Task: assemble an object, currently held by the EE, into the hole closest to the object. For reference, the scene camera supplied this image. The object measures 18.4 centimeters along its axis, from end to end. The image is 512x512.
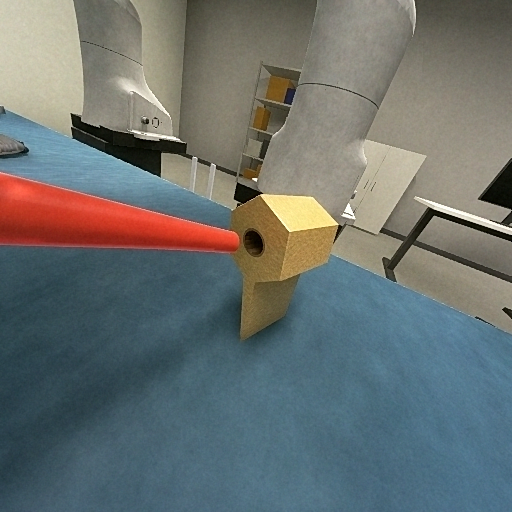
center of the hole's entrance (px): (253, 242)
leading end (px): (231, 242)
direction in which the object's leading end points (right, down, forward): [0.62, 0.06, 0.78]
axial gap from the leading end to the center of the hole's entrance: 12 mm
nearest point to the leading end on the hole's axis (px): (230, 246)
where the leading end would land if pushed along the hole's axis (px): (254, 239)
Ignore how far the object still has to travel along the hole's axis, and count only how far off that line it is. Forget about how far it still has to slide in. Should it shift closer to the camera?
No
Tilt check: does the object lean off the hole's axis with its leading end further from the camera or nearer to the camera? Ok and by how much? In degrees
further, 10 degrees
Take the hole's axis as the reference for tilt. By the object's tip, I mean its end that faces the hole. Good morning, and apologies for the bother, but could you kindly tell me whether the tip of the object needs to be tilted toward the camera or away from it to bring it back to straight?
Toward
